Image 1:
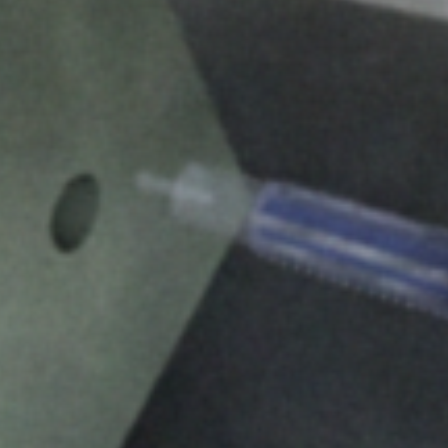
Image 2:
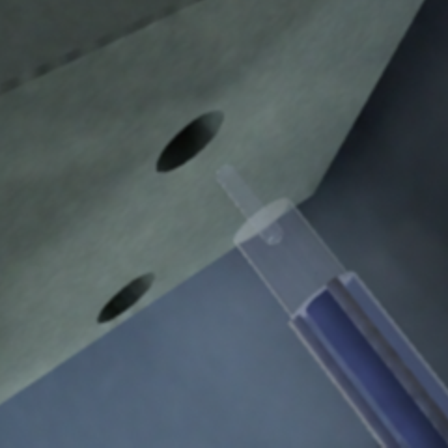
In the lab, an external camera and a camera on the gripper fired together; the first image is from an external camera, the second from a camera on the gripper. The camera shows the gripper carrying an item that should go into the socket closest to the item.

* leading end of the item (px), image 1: [136, 178]
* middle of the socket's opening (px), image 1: [75, 213]
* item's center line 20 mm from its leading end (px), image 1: [279, 221]
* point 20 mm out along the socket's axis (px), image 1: [215, 260]
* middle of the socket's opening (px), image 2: [190, 141]
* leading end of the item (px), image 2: [221, 167]
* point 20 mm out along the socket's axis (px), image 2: [301, 265]
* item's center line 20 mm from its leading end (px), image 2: [330, 309]
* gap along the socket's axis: 6.9 mm
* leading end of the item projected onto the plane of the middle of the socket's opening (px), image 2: [182, 124]
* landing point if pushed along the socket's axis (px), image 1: [89, 163]
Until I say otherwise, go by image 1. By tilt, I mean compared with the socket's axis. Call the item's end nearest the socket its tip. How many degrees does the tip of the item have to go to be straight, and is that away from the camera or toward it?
4°, toward the camera
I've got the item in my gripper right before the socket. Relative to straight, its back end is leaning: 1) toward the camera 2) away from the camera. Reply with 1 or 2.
1
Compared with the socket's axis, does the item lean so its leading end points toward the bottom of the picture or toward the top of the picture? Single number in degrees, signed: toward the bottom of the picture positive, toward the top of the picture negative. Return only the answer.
1
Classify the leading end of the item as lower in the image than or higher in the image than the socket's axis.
higher
